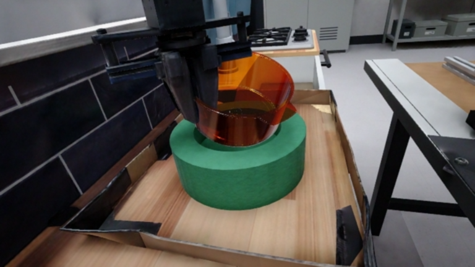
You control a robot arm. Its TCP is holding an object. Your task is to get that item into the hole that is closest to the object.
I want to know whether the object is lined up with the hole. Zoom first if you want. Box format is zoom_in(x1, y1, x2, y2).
zoom_in(150, 50, 320, 220)
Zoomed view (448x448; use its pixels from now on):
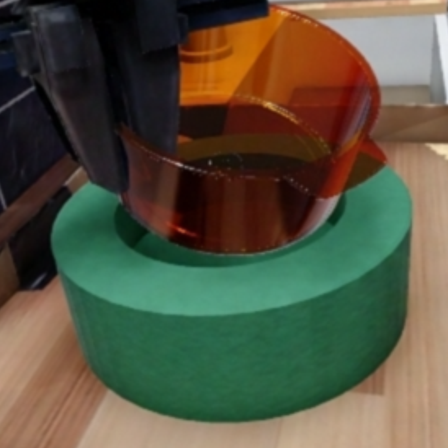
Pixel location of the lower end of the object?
(226, 167)
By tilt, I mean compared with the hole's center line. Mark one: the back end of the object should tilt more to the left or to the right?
left
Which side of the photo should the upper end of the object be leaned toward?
The left.
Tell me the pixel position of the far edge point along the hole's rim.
(223, 154)
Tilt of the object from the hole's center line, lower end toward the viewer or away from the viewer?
away
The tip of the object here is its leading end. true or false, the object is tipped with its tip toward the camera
false
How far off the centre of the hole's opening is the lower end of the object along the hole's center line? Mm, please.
14.6 mm
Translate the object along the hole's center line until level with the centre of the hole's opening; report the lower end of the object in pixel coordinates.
(230, 205)
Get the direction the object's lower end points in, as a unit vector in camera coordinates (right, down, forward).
[-0.09, 0.65, 0.76]
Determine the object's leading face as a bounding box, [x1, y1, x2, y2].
[110, 95, 338, 258]
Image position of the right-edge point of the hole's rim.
(343, 188)
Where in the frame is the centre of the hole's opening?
(228, 201)
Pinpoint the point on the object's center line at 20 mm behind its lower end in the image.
(231, 122)
